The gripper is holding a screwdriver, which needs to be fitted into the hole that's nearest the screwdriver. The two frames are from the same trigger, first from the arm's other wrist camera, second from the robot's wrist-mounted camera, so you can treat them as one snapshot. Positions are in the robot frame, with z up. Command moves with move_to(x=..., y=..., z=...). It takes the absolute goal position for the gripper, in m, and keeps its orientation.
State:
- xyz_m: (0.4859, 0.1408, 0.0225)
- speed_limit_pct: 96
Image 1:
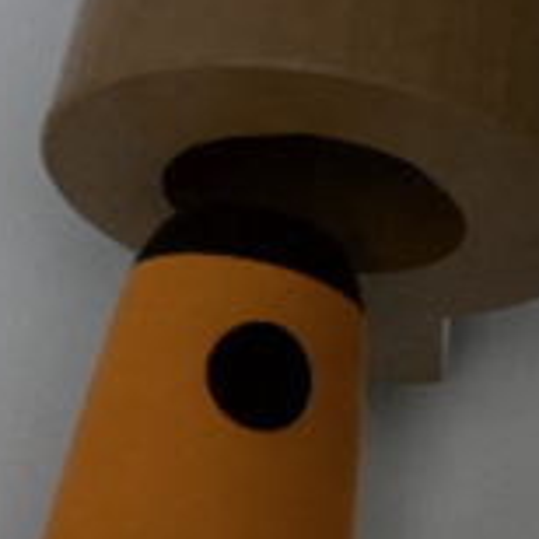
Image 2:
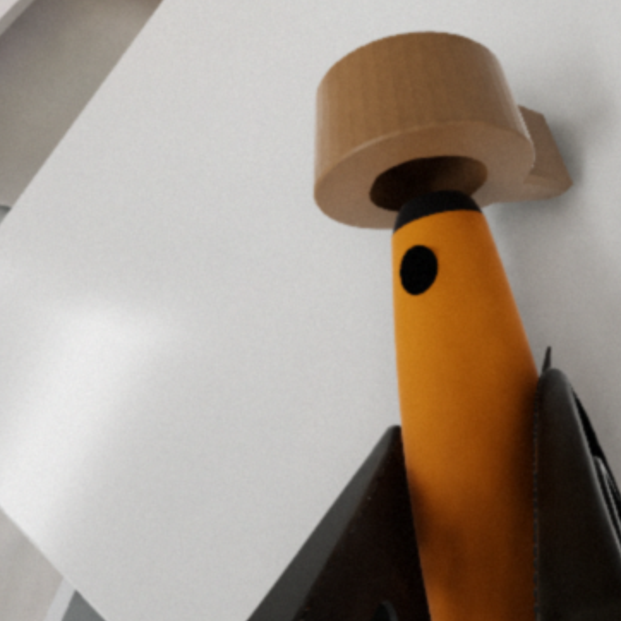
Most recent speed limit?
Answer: 96%
